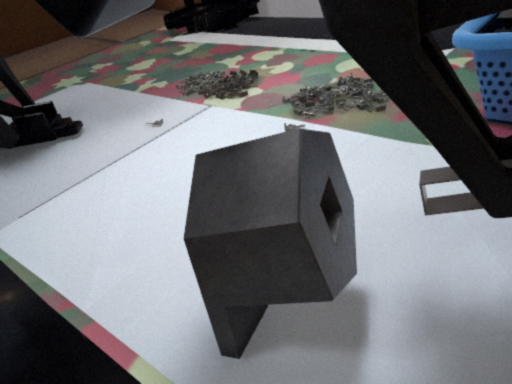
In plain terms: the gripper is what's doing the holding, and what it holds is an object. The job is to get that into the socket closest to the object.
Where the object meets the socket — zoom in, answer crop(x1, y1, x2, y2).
crop(252, 60, 512, 320)
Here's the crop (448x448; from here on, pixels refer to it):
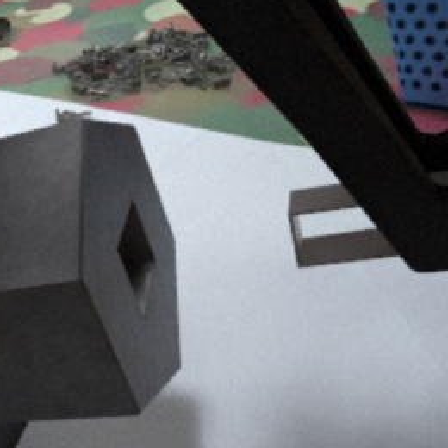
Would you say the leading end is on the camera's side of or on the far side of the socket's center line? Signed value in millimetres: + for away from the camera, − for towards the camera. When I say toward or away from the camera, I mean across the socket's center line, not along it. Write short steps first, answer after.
Leading end at (293, 228), socket at (137, 255)
Gap along the axis ≈ 28.1 mm
Pushed straight in, it lands at (144, 251)
Its miss has a component of 6.9 px away from the camera
Scale that way ≈ 1.53 px/mm
Offset = 6.9 / 1.53 = 4.5 mm
Final answer: 4.5
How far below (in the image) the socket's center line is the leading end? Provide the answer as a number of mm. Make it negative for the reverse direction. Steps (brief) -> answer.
Leading end at (293, 228), socket at (137, 255)
Gap along the axis ≈ 28.1 mm
Pushed straight in, it lands at (144, 251)
Its miss has a component of 2.9 px up in the image
Scale that way ≈ 5.14 px/mm
Offset = 2.9 / 5.14 = 0.6 mm
Final answer: -0.6
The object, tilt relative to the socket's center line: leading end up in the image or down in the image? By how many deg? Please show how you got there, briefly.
Leading end at (293, 228)
10 mm back along its center line: (354, 220)
If it were straight, that would be at (353, 218)
The difference has a component of 1.3 px down in the image
At about 5.75 px/mm, that's 1.3 / 5.75 = 0.2 mm
Its back end leans asin(0.2 / 10) = 1° that way, so its leading end points up in the image
Final answer: 1° up
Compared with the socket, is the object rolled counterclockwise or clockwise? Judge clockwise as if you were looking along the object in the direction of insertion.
clockwise
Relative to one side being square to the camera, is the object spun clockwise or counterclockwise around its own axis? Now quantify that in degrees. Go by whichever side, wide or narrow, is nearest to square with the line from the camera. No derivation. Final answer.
22° counterclockwise
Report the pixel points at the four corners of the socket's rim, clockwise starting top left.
(132, 198), (155, 260), (143, 315), (117, 249)
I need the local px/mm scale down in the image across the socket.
5.2
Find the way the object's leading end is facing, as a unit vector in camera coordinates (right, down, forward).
[-0.89, 0.14, 0.44]
